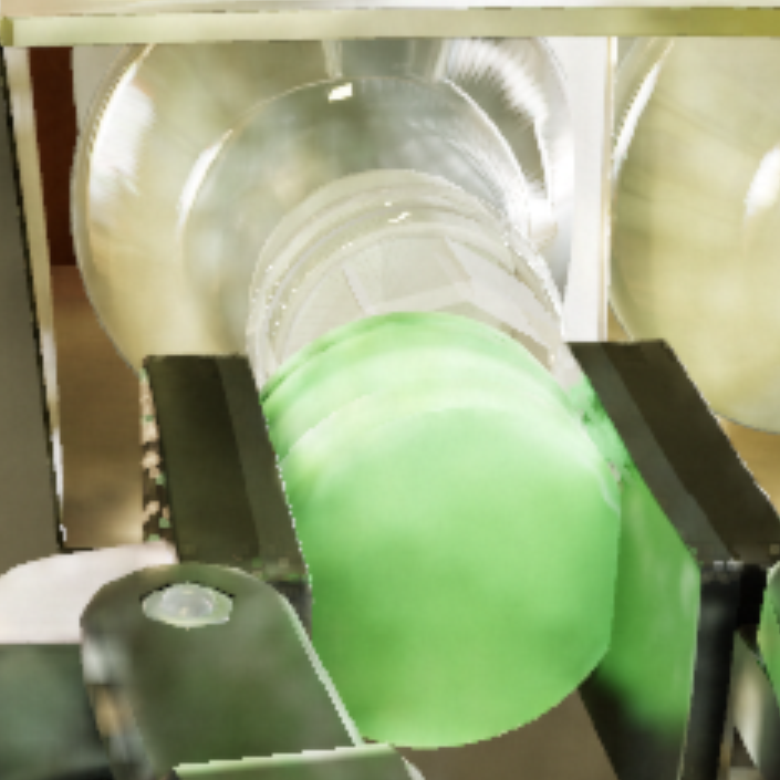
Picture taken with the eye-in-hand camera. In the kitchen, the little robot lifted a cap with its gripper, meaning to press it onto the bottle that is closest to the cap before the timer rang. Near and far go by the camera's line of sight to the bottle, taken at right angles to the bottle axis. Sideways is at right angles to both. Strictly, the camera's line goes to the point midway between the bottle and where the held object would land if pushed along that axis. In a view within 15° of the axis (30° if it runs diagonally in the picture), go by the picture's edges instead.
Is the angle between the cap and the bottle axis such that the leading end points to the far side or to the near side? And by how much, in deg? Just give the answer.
near side, 5°
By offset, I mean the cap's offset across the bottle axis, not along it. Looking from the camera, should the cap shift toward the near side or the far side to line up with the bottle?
Near side
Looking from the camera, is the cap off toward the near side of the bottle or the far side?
Far side
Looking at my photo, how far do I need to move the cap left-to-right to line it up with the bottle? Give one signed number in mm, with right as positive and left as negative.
+4.6 mm
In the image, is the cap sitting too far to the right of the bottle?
No
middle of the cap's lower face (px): (400, 476)
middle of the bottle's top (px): (445, 419)
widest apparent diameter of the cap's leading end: 357 px
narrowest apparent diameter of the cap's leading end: 316 px
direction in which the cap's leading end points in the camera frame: [-0.06, -0.49, 0.87]
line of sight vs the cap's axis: 26°
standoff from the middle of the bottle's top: 2.8 mm
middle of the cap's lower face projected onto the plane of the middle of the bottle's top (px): (395, 463)
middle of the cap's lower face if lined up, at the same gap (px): (452, 431)
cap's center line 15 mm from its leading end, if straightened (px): (434, 551)
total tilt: 5°
